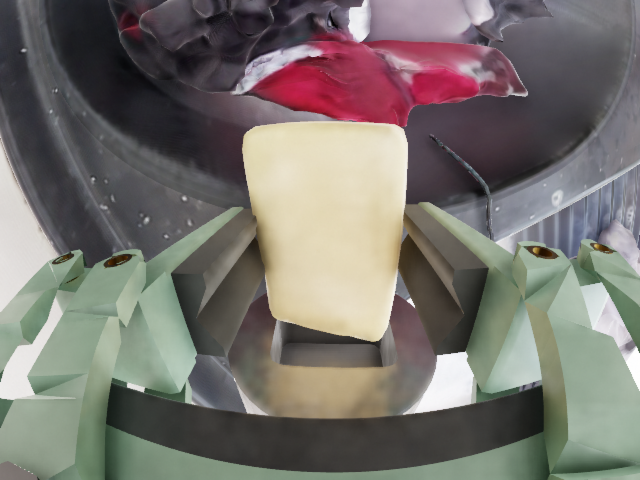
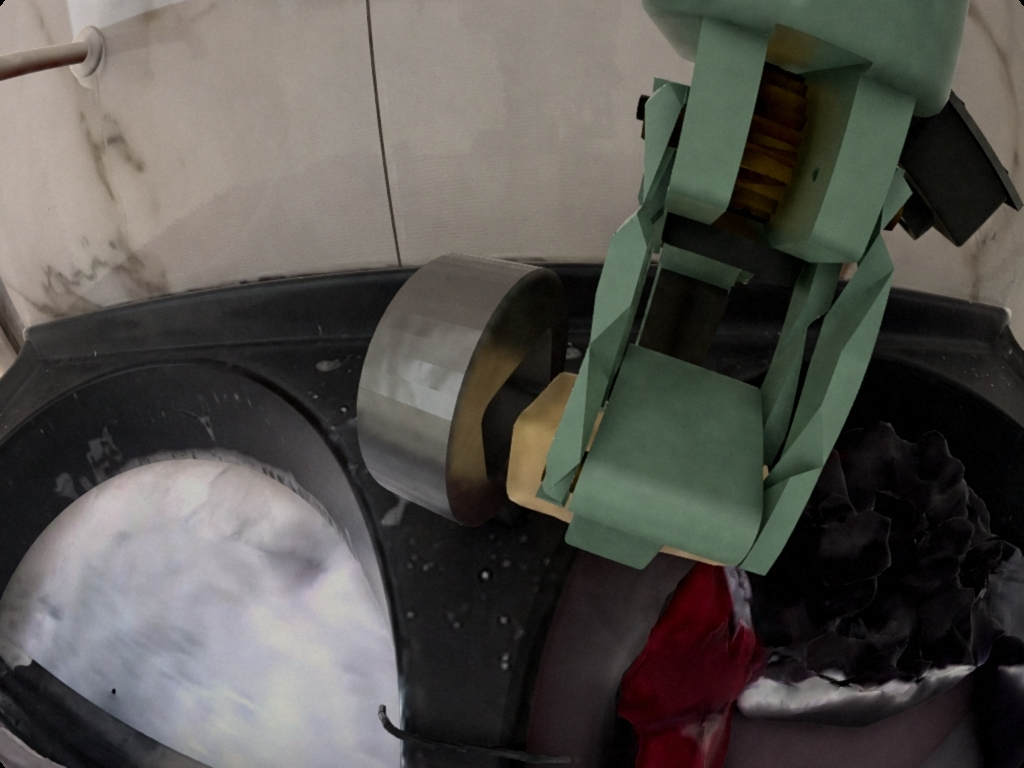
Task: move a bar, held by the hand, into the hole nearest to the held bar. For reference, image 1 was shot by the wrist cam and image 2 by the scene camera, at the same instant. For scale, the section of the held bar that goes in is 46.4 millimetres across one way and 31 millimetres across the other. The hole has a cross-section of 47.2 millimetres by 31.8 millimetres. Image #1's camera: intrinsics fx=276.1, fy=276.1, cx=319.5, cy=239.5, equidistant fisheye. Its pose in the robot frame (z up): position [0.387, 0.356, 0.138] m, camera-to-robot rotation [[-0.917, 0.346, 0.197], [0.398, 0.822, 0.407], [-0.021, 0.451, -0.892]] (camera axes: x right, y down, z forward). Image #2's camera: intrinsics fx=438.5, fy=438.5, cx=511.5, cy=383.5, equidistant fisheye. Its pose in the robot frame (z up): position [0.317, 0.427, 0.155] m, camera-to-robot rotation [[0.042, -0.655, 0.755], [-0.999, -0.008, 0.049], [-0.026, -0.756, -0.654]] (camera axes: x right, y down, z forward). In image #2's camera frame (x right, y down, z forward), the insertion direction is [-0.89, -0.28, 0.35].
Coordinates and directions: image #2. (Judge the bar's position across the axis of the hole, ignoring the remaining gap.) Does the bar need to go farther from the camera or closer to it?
Closer to the camera, by 7.3 mm.
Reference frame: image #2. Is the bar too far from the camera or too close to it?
Too far from the camera, by 7.3 mm.
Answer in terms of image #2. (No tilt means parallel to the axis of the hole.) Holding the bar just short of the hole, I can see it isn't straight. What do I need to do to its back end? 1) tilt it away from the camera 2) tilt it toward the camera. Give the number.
2
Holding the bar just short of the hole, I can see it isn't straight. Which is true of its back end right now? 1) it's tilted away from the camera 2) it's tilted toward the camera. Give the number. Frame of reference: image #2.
1
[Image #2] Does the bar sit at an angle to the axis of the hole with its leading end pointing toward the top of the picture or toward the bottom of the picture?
down
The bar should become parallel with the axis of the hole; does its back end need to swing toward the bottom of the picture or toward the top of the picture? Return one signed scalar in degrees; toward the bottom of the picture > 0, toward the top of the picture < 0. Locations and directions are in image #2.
2
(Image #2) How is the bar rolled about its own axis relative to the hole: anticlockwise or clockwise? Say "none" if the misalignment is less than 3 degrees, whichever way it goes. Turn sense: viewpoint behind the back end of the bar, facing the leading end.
clockwise
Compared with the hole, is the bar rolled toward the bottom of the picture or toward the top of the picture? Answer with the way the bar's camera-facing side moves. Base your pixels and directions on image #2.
up
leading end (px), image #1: (334, 311)
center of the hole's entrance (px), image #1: (333, 335)
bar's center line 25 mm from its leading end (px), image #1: (333, 259)
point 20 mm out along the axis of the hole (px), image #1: (336, 295)
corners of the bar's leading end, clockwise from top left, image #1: (299, 284), (390, 300), (379, 345), (272, 321)
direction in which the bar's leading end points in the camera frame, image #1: [0.04, 0.89, 0.45]
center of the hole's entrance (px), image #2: (521, 402)
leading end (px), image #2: (532, 428)
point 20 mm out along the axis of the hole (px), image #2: (582, 421)
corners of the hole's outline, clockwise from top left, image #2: (552, 321), (549, 394), (487, 488), (479, 413)
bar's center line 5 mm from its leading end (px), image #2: (547, 433)
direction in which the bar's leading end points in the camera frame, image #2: [-0.92, -0.25, 0.32]
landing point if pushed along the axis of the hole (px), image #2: (521, 424)
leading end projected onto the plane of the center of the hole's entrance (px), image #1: (333, 318)
